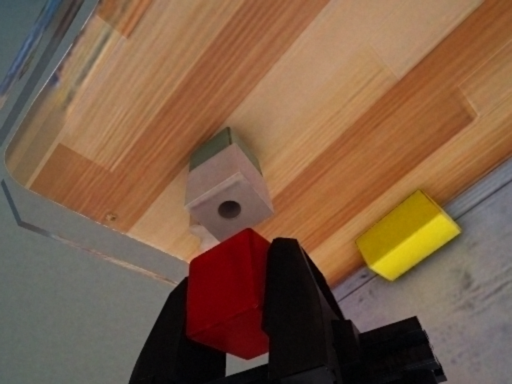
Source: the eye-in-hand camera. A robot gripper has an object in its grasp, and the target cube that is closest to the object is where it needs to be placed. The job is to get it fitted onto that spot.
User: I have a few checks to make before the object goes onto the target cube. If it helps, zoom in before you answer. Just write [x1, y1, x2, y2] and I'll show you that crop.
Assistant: [130, 154, 360, 384]
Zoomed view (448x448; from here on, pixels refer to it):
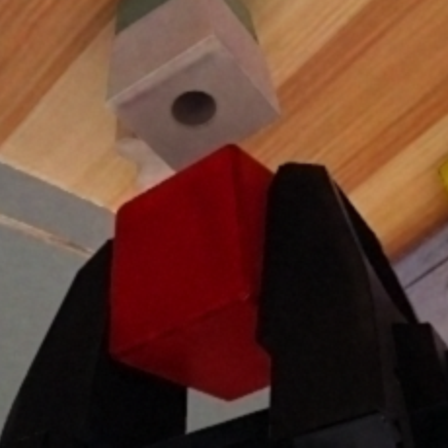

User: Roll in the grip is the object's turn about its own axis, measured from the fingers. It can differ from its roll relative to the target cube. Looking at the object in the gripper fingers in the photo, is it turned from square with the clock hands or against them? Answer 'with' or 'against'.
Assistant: against

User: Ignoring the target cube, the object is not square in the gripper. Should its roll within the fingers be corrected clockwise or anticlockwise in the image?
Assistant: Clockwise

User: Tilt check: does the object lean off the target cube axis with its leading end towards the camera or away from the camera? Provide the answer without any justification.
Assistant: Towards

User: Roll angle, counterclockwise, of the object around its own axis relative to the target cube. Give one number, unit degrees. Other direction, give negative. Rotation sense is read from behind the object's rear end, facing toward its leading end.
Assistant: 6

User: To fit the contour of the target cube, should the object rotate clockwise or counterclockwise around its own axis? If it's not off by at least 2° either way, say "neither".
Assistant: Clockwise

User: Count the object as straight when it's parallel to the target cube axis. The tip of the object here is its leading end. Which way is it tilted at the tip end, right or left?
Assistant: right

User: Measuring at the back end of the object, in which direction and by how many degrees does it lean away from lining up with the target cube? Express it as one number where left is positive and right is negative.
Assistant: +3°

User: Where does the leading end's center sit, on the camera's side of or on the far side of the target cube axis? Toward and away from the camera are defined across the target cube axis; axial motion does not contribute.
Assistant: Far side

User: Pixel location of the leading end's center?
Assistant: (223,207)

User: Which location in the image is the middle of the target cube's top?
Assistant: (196,112)

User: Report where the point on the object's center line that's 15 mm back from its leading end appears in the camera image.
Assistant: (229,278)

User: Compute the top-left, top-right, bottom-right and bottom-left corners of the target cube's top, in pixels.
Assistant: (101,105), (214,33), (285,118), (180,179)

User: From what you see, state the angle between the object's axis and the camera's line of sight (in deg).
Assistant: 56

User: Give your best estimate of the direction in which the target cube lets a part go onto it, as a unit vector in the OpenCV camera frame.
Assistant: [-0.13, -0.57, 0.81]

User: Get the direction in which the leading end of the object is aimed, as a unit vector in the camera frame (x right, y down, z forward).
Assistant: [-0.09, -0.69, 0.72]

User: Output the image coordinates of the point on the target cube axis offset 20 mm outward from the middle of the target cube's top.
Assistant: (202,172)

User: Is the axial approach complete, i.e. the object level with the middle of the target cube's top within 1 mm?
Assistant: No

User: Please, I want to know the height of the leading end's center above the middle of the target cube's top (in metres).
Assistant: 0.0292

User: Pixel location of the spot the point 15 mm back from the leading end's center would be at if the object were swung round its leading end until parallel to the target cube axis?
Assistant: (232,270)

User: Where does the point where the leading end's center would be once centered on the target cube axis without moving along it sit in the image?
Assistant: (206,205)

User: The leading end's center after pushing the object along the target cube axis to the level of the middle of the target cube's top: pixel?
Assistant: (210,114)

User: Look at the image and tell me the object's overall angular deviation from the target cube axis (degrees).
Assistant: 9
